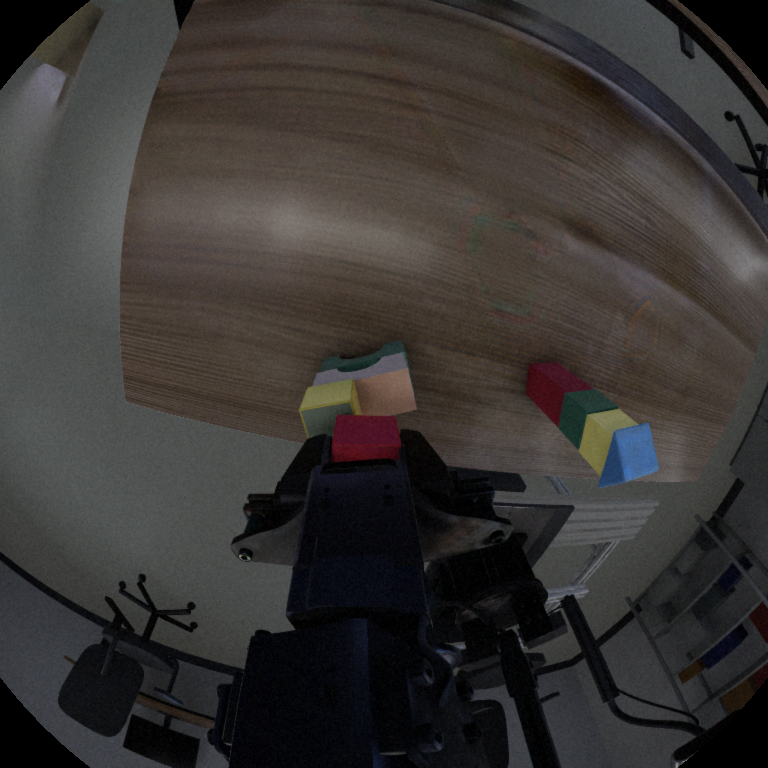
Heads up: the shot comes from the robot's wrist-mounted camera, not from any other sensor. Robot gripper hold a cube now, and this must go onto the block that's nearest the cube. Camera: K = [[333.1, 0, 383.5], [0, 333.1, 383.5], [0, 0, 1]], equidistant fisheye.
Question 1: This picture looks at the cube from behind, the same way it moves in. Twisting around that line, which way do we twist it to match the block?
Counterclockwise.
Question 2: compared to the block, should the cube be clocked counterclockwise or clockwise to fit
counterclockwise
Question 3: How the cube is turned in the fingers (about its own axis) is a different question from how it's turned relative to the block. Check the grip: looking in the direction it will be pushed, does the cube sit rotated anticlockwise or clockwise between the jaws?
It sits rotated clockwise between the jaws.
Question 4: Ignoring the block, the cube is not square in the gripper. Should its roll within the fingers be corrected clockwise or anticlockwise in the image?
Anticlockwise
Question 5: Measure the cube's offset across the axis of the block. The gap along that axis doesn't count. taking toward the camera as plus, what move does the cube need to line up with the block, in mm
+1.1 mm
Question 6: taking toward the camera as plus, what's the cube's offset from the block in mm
-1.1 mm
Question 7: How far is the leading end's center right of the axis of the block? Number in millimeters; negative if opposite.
18.8
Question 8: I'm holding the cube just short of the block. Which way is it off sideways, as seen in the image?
Right.
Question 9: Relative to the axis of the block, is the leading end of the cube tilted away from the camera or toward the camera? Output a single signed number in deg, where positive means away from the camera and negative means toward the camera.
2
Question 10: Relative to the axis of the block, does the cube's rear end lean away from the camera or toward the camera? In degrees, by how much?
toward, 2 degrees
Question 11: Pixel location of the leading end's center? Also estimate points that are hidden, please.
(365, 438)
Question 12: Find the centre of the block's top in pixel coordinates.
(331, 429)
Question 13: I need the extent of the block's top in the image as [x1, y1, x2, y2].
[297, 399, 363, 455]
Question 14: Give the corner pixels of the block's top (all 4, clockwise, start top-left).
(297, 409), (352, 399), (363, 447), (312, 455)
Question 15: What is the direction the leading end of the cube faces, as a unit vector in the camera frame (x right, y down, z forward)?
[-0.05, -0.36, 0.93]
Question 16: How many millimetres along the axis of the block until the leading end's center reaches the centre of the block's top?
5.2 mm
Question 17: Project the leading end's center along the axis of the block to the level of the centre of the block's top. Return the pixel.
(365, 433)
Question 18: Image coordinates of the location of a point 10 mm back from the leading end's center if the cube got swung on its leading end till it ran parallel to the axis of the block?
(365, 449)
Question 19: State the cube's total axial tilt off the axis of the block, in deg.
2 degrees
